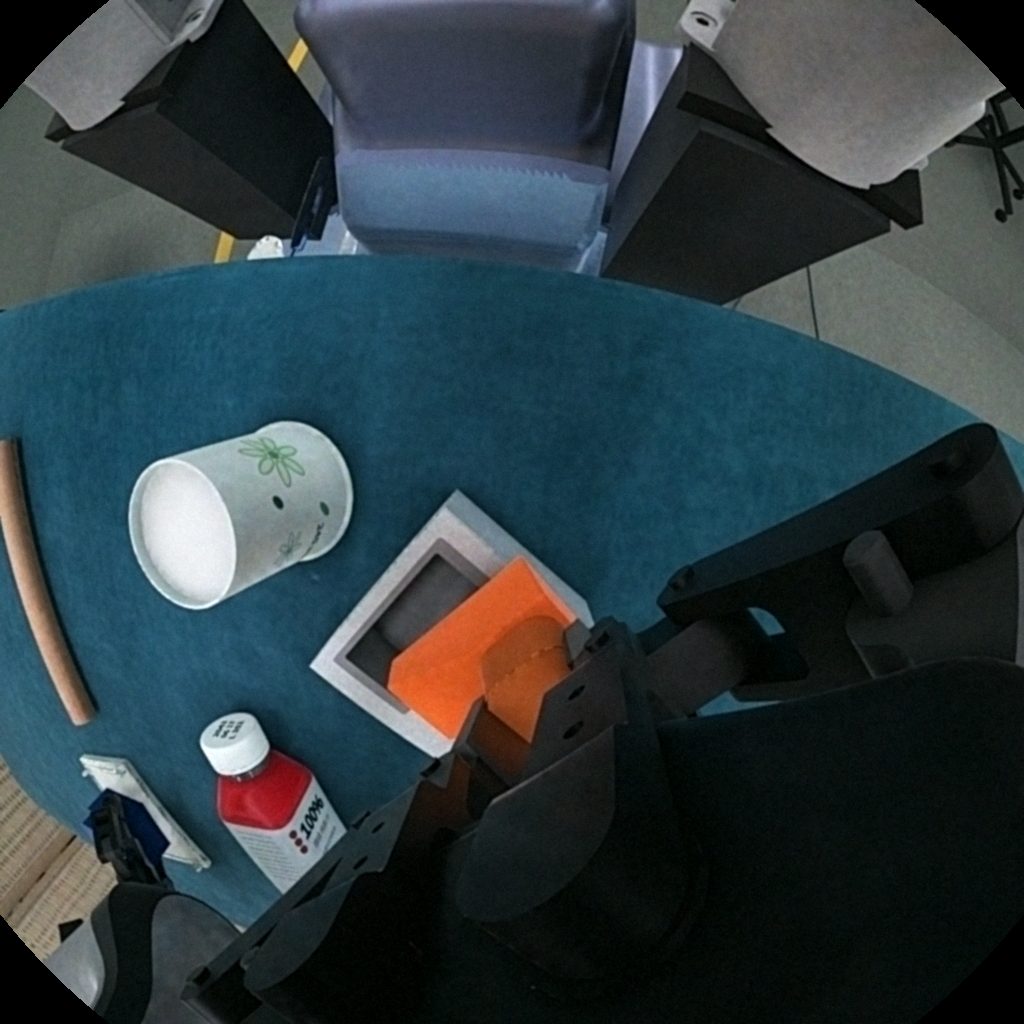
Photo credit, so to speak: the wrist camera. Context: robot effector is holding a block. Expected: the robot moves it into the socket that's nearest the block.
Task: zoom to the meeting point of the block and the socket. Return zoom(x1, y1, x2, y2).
zoom(310, 300, 870, 860)
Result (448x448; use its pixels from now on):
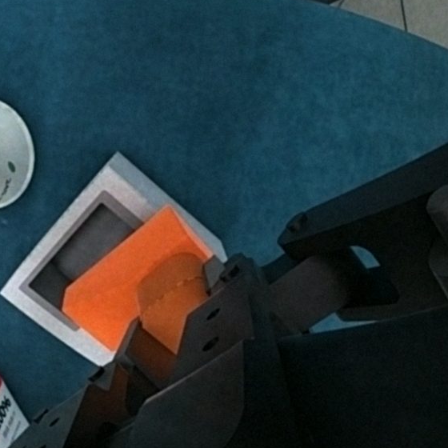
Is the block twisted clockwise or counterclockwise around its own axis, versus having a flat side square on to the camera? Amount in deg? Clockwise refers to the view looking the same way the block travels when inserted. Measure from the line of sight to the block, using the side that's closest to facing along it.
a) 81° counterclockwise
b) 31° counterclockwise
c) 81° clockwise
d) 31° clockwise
b
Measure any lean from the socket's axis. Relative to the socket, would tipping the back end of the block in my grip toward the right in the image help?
No
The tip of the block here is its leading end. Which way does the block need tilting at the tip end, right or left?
Right
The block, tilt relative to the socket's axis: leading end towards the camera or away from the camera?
away
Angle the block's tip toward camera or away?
toward
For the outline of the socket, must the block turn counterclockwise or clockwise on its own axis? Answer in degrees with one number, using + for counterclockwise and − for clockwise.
8
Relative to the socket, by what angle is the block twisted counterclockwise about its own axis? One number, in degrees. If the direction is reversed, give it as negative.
-8
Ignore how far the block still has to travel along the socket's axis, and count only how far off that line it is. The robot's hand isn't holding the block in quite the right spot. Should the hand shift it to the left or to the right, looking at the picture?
It should shift it to the left.
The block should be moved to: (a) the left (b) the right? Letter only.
a
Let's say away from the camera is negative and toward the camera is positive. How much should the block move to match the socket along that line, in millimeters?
-14.4 mm
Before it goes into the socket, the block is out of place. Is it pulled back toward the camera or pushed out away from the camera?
Pulled back
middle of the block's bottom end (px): [137, 272]
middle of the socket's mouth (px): [87, 268]
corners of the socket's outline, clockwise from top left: [101, 201], [156, 247], [77, 323], [27, 285]
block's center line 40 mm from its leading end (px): [147, 320]
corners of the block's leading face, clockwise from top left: [64, 289], [168, 203], [211, 251], [111, 330]
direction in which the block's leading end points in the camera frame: [-0.15, -0.18, 0.97]
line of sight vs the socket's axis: 31°
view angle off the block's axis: 27°
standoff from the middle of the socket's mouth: 14.8 mm
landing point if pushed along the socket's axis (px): [139, 258]
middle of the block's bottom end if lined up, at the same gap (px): [81, 282]
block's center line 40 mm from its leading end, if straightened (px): [130, 323]
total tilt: 9°
